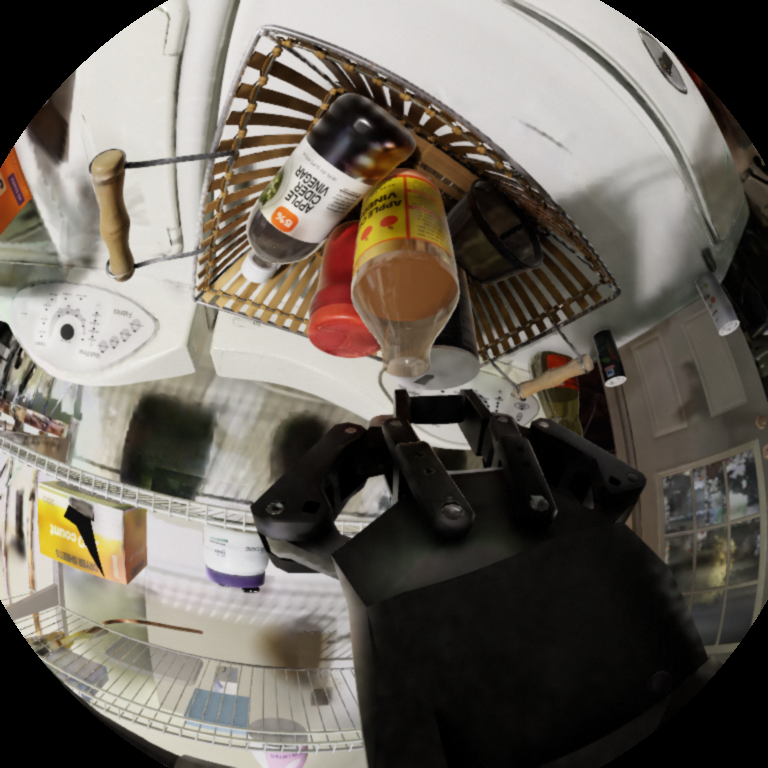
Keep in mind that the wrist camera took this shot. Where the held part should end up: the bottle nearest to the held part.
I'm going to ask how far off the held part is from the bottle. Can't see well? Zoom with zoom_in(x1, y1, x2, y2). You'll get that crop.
zoom_in(340, 320, 500, 480)
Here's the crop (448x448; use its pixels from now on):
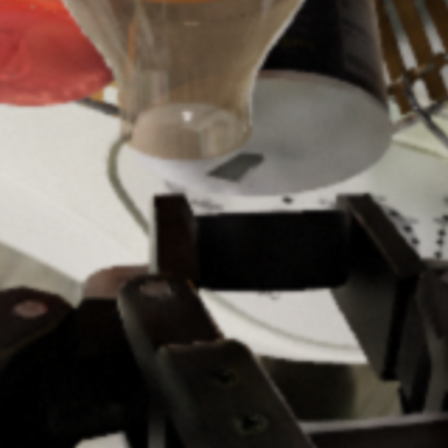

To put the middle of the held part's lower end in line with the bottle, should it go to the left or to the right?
left

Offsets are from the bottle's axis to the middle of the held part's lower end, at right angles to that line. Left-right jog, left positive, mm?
15.9 mm

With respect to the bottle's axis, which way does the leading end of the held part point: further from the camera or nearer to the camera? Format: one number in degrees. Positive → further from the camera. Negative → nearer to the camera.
-20.1

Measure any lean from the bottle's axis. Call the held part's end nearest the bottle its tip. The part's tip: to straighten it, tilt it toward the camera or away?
Away, by 20.1°.

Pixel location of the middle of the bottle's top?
(185, 133)

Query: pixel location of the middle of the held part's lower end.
(269, 213)

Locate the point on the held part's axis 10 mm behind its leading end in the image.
(270, 266)

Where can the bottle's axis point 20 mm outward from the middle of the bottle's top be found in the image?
(184, 229)

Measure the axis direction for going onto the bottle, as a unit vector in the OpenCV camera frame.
[0.04, -0.91, 0.40]

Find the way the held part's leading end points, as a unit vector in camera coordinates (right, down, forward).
[-0.02, -1.00, 0.07]

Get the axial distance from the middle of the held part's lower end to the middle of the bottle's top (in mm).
16.3 mm

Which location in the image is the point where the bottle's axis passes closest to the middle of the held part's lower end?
(184, 210)

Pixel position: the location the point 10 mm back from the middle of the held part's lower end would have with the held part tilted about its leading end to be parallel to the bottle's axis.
(270, 263)

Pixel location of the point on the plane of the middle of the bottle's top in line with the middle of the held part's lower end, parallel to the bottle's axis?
(267, 136)

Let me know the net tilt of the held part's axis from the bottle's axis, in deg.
20.1°
